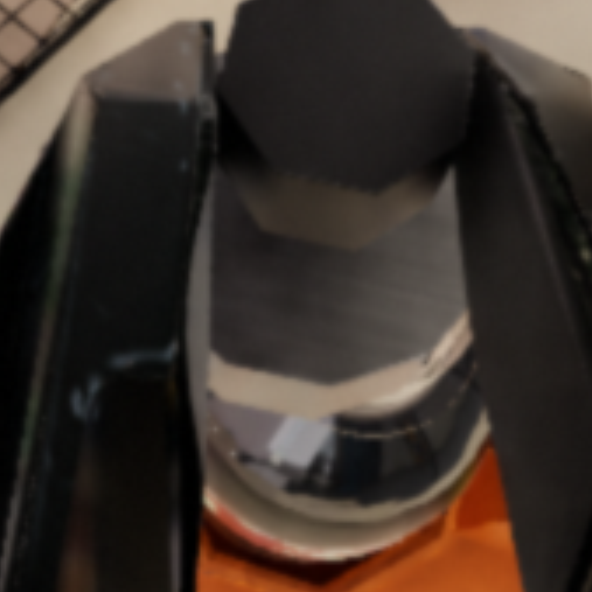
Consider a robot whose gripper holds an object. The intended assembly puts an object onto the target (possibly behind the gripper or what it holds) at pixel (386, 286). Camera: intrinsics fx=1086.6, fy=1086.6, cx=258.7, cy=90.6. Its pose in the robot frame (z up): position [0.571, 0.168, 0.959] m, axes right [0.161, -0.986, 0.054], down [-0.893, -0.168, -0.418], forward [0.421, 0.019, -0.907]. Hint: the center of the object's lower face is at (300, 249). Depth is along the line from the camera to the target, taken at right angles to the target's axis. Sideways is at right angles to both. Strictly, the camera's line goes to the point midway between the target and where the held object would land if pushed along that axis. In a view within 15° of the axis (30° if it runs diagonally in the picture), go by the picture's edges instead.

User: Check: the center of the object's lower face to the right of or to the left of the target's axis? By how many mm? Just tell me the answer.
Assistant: Left, 11.4 mm
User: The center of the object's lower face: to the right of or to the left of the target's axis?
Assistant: Left
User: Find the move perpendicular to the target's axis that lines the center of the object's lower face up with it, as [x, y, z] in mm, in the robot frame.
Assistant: [0.7, -12.0, 0.0]
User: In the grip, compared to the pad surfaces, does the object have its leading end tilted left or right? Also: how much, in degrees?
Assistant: Left, 2°
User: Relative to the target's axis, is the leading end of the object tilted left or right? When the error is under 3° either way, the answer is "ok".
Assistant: ok
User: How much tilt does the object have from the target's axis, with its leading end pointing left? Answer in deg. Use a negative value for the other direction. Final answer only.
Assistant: -1
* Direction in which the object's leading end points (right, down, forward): [-0.05, 0.44, 0.89]
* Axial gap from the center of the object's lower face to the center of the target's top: 11.6 mm
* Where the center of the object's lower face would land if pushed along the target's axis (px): (292, 275)
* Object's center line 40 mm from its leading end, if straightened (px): (342, 115)
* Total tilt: 2°
